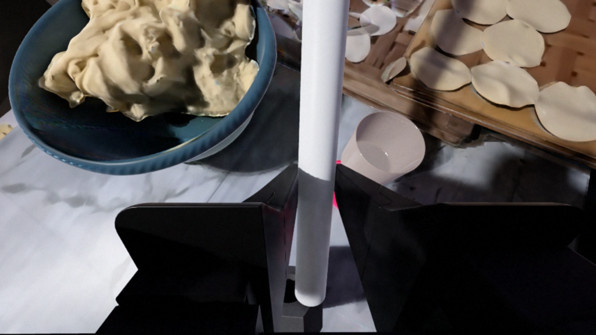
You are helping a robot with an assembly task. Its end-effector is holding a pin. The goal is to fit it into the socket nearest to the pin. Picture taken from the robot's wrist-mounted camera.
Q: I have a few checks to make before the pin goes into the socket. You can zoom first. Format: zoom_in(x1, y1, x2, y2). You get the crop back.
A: zoom_in(250, 170, 410, 330)
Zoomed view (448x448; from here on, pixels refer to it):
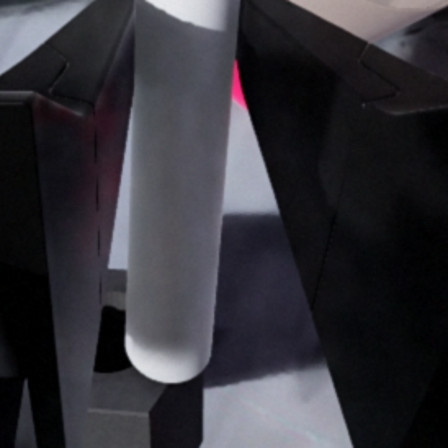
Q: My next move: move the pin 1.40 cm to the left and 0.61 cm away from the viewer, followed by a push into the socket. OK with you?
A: No. Tilt the pin's tail end 3.3° to the left, pivoting on its leading end. Then make that move, and push it straight in.
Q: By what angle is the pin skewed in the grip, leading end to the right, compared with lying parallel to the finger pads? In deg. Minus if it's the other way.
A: -1.3
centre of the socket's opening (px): (109, 329)
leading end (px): (168, 343)
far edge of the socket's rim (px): (109, 291)
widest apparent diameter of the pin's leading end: 87 px
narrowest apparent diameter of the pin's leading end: 75 px
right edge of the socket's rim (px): (156, 326)
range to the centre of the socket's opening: 15.7 cm
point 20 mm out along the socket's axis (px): (105, 261)
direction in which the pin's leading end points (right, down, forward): [-0.03, 0.96, 0.27]
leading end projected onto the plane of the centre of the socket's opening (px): (168, 348)
